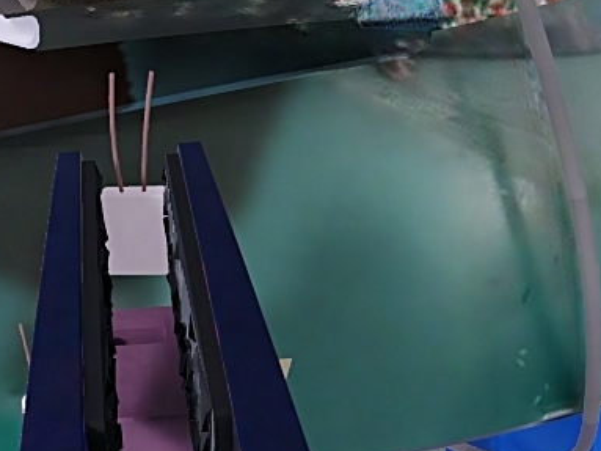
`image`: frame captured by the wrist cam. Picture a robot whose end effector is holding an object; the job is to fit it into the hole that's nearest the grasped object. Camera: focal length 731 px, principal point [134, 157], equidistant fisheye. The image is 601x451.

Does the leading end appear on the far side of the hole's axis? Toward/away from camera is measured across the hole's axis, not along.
No
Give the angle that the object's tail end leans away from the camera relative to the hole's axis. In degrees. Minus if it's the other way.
-1
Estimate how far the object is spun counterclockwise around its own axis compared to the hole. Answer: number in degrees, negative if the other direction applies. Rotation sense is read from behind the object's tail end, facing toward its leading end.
-6
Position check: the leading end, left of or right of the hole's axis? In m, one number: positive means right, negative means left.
+0.002
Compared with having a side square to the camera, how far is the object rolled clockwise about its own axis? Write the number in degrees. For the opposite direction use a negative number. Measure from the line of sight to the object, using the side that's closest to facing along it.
+9
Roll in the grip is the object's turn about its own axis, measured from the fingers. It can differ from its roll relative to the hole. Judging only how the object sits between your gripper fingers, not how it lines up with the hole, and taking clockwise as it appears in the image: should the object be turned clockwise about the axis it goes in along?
No
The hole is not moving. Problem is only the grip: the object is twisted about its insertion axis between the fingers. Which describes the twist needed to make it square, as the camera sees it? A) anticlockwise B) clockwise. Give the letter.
A
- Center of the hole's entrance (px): [136, 336]
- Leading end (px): [139, 269]
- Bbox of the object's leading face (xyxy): [106, 262, 171, 276]
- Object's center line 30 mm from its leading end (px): [125, 99]
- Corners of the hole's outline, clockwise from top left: [106, 330], [166, 326], [166, 342], [104, 346]
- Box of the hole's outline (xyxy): [104, 326, 166, 346]
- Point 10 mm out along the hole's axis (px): [131, 290]
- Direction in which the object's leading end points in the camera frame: [0.07, 0.93, 0.35]
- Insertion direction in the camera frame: [0.08, 0.94, 0.33]
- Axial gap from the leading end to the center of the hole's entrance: 0.017 m
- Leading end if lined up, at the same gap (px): [128, 257]
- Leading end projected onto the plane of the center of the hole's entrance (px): [146, 349]
